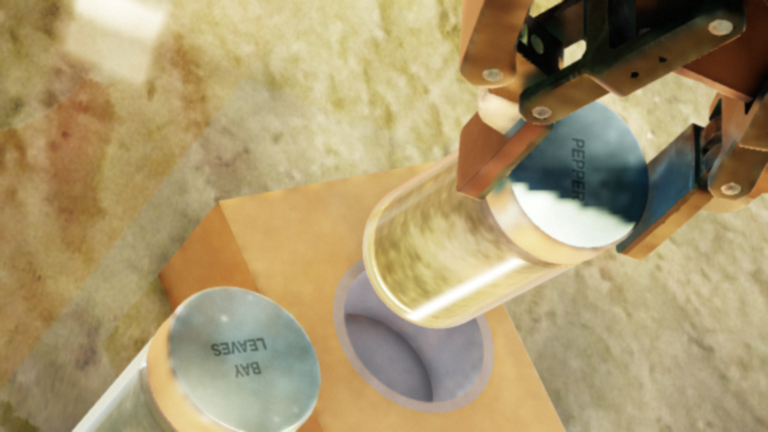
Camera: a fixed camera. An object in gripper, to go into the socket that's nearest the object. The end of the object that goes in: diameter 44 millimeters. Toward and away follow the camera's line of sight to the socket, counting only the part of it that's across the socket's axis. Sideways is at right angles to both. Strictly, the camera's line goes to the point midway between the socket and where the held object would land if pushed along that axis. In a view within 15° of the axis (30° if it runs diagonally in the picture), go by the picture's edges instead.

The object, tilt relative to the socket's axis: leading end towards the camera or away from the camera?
away
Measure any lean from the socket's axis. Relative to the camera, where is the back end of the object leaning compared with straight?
Toward the camera
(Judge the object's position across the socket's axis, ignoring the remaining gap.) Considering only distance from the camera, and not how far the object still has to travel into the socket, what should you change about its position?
Move it closer to the camera
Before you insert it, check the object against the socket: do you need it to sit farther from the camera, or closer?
Closer
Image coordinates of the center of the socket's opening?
(414, 331)
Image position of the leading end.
(427, 257)
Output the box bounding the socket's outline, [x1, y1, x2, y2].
[344, 262, 483, 401]
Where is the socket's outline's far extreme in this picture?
(455, 289)
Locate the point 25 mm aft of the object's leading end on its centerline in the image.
(465, 235)
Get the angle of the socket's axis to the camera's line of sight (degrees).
41.1
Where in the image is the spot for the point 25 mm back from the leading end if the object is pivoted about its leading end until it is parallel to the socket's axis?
(467, 215)
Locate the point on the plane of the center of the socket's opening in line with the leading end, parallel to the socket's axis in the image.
(407, 277)
